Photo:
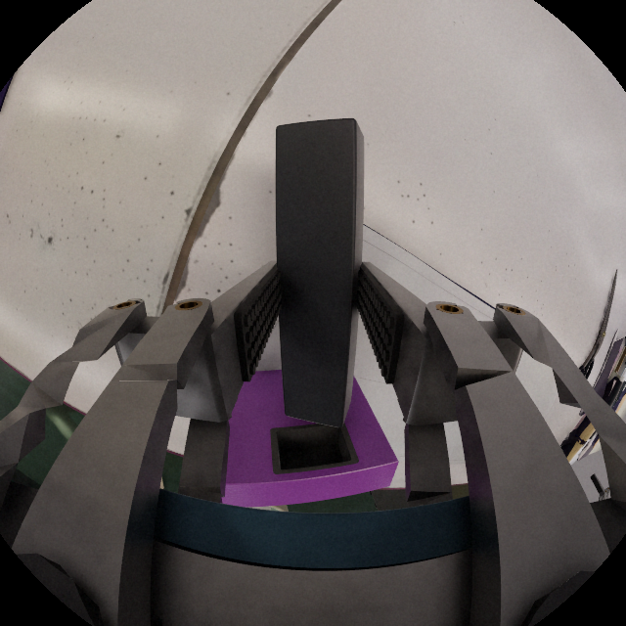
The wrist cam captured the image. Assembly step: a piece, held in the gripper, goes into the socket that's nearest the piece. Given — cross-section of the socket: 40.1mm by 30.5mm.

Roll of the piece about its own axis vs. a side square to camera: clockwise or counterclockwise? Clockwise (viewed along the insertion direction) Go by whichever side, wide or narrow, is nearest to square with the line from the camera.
Clockwise

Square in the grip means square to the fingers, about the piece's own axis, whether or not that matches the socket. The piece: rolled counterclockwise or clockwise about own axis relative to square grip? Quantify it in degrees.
Clockwise, 16.4°

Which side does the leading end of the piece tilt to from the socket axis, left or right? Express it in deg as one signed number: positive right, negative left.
-0.5

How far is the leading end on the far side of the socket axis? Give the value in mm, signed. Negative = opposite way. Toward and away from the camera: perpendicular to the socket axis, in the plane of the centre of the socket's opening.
19

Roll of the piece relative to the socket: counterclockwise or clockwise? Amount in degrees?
Clockwise, 27.6°

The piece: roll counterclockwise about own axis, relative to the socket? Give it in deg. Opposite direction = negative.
-27.6
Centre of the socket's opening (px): [312, 445]
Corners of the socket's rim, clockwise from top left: [276, 430], [339, 423], [352, 460], [279, 470]
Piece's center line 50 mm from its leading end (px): [320, 335]
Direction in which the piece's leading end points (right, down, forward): [0.00, 0.93, 0.36]
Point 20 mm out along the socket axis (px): [311, 422]
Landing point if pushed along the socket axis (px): [318, 423]
